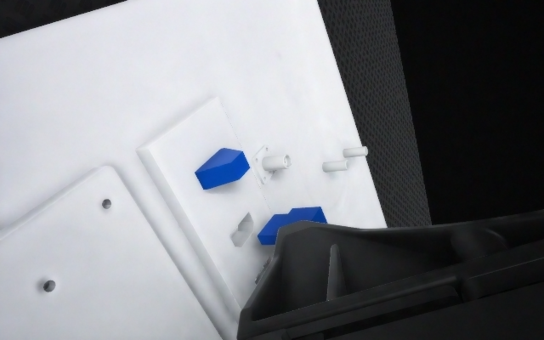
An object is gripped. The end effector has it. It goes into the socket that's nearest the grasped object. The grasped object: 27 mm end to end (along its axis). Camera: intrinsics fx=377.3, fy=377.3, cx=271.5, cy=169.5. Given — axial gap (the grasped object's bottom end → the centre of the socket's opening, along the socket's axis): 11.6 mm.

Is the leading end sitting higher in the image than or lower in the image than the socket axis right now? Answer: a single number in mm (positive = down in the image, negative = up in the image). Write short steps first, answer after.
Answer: Leading end at [269, 231], socket at [243, 231]
Gap along the axis ≈ 11.6 mm
Pushed straight in, it lands at [250, 231]
Its miss has a component of 0.2 px up in the image
Scale that way ≈ 2.02 px/mm
Offset = 0.2 / 2.02 = 0.1 mm
Answer: -0.1

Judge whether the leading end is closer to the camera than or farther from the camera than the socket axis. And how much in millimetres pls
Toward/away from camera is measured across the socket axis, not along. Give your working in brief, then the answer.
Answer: Leading end at [269, 231], socket at [243, 231]
Gap along the axis ≈ 11.6 mm
Pushed straight in, it lands at [250, 231]
Its miss has a component of 6.9 px farther from the camera
Scale that way ≈ 1.26 px/mm
Offset = 6.9 / 1.26 = 5.5 mm
Answer: 5.5 mm farther

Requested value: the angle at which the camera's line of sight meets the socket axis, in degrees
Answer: 51

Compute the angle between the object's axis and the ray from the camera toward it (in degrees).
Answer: 51

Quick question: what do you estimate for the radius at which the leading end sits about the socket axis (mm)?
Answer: 5.5
